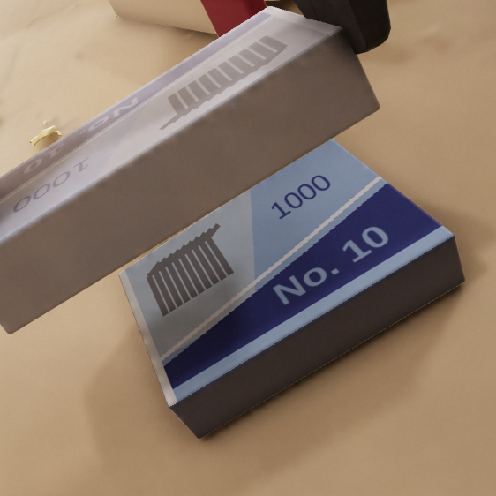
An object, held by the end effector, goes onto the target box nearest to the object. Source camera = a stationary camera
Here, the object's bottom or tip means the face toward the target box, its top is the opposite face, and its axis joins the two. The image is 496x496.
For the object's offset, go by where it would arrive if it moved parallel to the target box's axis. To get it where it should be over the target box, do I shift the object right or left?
right
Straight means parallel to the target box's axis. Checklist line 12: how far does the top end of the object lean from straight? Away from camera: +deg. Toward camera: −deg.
16°
